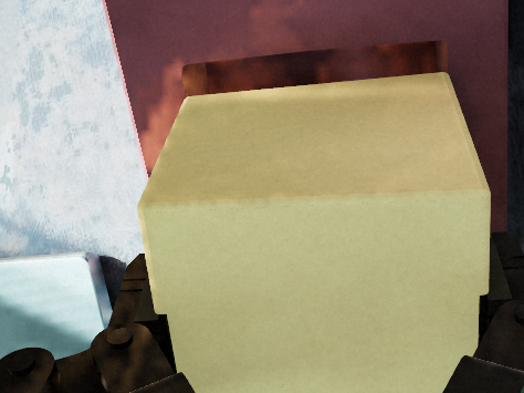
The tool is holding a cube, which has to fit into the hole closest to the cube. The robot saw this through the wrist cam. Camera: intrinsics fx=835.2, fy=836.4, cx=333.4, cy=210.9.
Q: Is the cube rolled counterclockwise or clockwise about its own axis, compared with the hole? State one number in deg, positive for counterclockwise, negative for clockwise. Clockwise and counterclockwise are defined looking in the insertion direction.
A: -1
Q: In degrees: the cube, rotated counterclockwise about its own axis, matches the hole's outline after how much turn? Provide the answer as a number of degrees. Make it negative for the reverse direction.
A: +1
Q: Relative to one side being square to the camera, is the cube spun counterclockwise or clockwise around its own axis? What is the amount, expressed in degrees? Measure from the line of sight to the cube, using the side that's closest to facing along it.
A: 4° counterclockwise
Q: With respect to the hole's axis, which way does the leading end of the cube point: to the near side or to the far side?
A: Far side
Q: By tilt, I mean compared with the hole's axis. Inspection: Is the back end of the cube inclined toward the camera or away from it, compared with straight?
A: The back end is inclined 4° toward the camera.
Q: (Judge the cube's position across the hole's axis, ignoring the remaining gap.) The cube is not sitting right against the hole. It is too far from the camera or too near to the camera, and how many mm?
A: Too far from the camera, by 6.3 mm.
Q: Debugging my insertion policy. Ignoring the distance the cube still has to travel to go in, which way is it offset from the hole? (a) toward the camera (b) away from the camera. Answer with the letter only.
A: b
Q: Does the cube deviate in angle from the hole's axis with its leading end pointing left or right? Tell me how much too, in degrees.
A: 1° left
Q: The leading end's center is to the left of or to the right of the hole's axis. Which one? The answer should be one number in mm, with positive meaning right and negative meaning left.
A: +0.2
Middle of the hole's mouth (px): x=322, y=172
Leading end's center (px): x=322, y=202
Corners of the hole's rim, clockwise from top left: x=171, y=64, x=446, y=37, x=454, y=266, x=218, y=286
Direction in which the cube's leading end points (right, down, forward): [-0.02, -0.46, 0.89]
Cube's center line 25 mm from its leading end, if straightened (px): x=321, y=250
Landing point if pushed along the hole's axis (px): x=323, y=191
